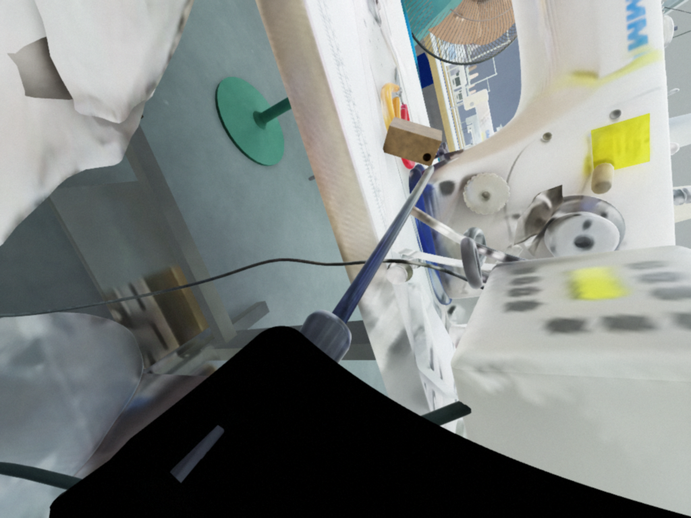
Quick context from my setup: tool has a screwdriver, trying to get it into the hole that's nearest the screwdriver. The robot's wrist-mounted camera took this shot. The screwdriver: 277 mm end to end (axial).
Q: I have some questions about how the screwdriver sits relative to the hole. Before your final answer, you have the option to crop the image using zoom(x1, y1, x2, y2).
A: zoom(390, 120, 490, 220)
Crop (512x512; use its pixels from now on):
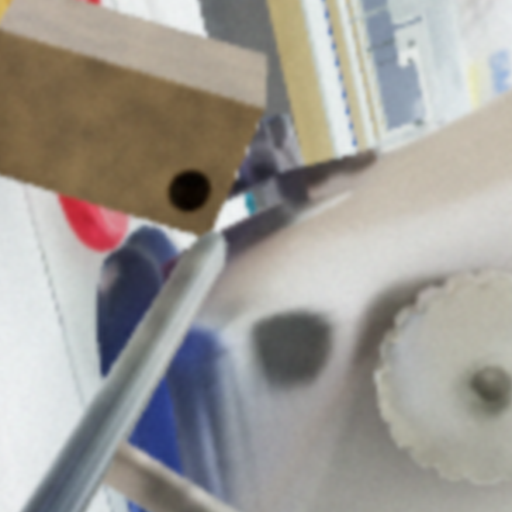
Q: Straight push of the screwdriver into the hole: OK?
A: No. Swing the screwdriver's tail end 9 degrees right and 4 degrees away from the camera, pivoting on its leading end. Move the screwdriver 6 mm left and 1 mm away from the camera. Then guide it straight in.
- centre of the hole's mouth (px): (189, 191)
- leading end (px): (217, 235)
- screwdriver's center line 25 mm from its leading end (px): (187, 282)
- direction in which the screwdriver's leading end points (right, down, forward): [0.42, -0.54, 0.73]
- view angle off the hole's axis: 19 degrees
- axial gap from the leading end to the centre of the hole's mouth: 24 mm
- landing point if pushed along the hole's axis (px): (222, 185)
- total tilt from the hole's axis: 10 degrees
